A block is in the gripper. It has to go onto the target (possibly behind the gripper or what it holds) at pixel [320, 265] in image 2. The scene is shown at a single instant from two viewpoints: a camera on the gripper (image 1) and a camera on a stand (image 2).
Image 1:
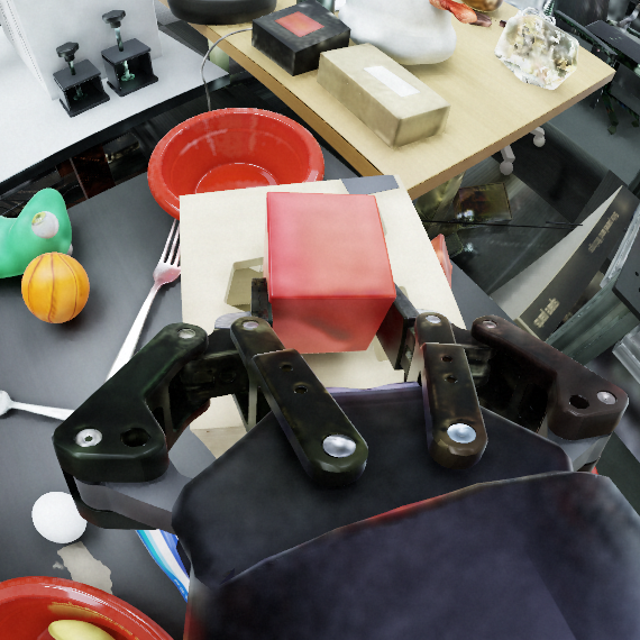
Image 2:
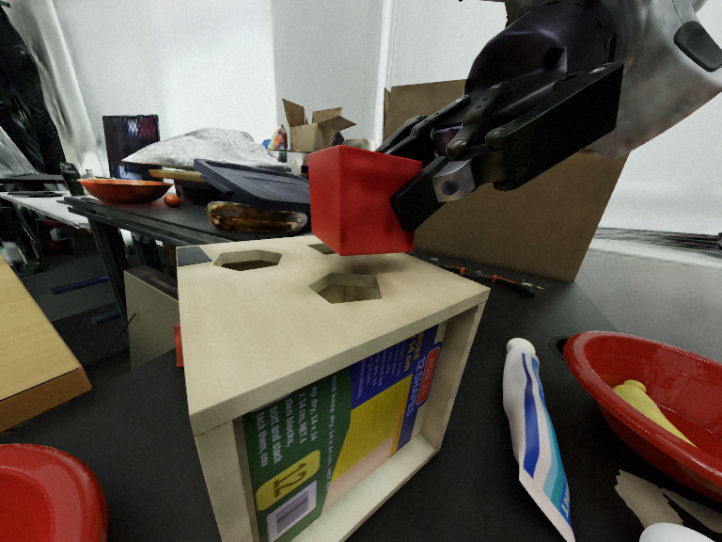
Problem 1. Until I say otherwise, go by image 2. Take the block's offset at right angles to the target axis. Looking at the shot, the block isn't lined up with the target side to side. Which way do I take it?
Left
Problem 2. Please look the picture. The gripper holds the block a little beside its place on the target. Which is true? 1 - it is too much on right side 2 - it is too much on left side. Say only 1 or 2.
1
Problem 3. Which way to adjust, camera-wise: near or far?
Near.
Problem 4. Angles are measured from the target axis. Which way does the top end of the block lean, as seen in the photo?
Right
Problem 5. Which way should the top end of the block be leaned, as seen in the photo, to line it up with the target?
Left
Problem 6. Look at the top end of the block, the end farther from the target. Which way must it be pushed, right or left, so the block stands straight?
Left
